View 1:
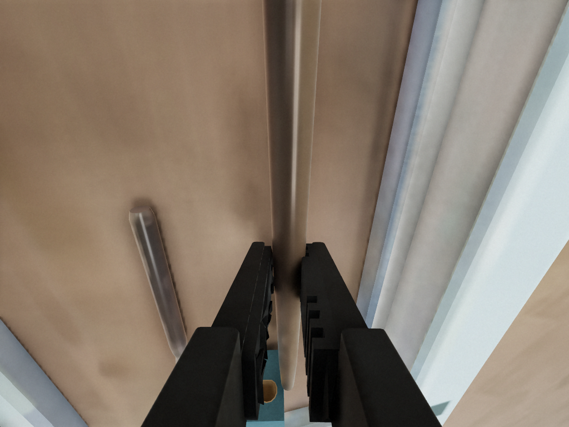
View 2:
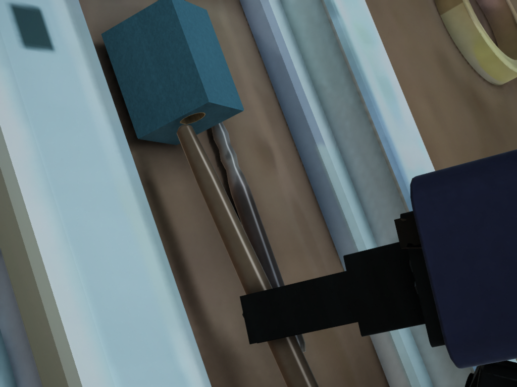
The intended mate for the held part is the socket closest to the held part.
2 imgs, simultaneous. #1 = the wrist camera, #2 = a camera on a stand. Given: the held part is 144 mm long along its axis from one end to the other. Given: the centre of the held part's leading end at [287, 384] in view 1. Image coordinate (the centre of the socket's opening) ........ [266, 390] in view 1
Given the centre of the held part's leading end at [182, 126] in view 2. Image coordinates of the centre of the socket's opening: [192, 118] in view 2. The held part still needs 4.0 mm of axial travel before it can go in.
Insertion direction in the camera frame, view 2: [-0.34, -0.92, 0.20]
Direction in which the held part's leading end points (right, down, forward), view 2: [-0.42, -0.88, 0.23]
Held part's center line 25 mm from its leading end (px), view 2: [211, 190]
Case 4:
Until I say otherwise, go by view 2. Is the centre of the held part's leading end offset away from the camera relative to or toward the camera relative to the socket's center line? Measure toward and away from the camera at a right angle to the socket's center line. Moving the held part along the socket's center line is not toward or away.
Toward
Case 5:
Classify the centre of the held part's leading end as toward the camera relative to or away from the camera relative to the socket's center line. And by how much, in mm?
Toward, 8.7 mm
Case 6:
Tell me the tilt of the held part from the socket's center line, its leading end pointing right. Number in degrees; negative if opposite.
-5
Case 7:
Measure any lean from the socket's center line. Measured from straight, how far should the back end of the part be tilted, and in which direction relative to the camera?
2°, away from the camera
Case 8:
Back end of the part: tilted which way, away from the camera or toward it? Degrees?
Toward the camera, 2°
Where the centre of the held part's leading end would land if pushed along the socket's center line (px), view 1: [287, 389]
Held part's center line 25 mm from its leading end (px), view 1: [287, 356]
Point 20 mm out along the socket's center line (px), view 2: [211, 170]
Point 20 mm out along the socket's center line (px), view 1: [265, 364]
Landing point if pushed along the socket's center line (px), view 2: [178, 115]
